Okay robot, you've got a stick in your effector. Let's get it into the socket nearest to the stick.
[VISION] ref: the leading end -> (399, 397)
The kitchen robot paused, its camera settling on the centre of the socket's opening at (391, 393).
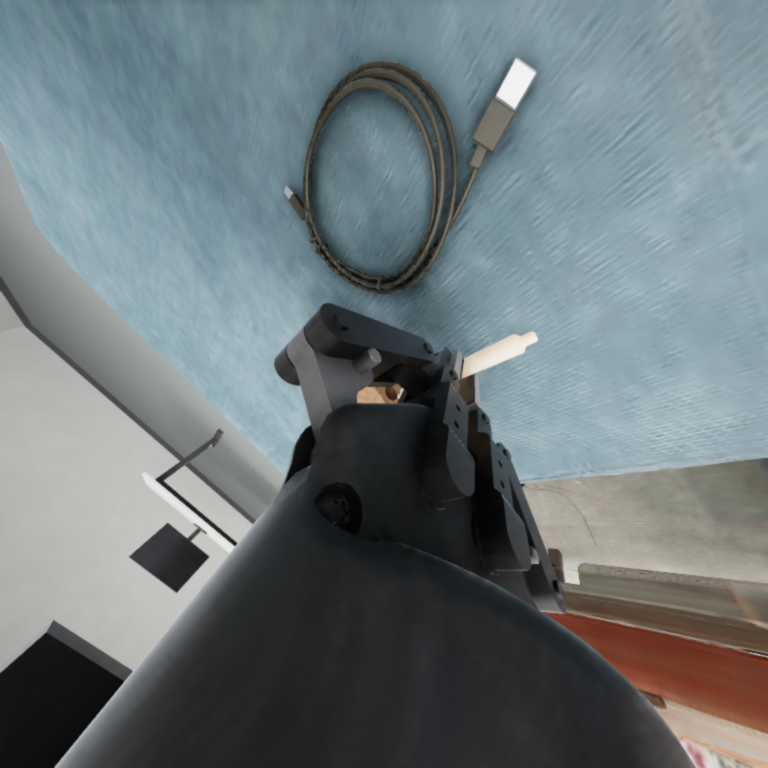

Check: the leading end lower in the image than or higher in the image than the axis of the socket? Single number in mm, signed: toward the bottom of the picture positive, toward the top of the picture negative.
5.8
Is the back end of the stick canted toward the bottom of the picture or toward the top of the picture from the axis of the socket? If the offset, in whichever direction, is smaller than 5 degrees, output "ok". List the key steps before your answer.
Leading end at (399, 397)
50 mm back along its center line: (452, 373)
If it were straight, that would be at (452, 369)
The difference has a component of 3.0 px toward the bottom of the picture
At about 1.56 px/mm, that's 3.0 / 1.56 = 1.9 mm
Its back end leans asin(1.9 / 50) = 2° that way, so its leading end points toward the top of the picture
Final answer: ok
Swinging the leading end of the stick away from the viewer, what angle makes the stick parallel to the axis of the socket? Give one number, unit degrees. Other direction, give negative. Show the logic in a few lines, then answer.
Leading end at (399, 397)
50 mm back along its center line: (452, 373)
If it were straight, that would be at (452, 369)
The difference has a component of 1.8 px toward the viewer
At about 0.68 px/mm, that's 1.8 / 0.68 = 2.6 mm
Its back end leans asin(2.6 / 50) = 3° that way, so its leading end points away from the viewer
Final answer: -3
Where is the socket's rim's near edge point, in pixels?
(386, 395)
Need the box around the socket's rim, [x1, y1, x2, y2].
[385, 385, 397, 400]
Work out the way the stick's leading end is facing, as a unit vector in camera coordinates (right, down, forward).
[-0.63, 0.35, 0.69]
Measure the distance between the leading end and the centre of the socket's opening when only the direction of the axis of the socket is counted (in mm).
2.7
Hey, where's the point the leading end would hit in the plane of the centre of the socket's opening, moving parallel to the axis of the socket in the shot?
(396, 398)
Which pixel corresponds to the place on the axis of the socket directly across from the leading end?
(393, 391)
